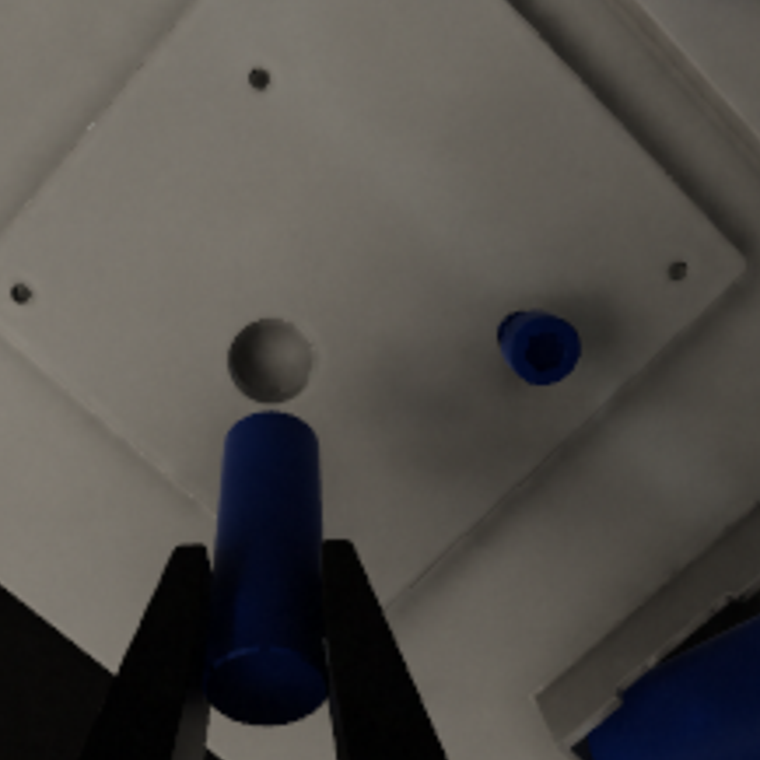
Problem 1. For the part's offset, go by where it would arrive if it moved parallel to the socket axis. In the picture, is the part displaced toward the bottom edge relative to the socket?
Yes

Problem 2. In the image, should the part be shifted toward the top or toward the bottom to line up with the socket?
Toward the top

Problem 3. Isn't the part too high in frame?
No

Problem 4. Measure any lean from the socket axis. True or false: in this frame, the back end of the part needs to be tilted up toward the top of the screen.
True
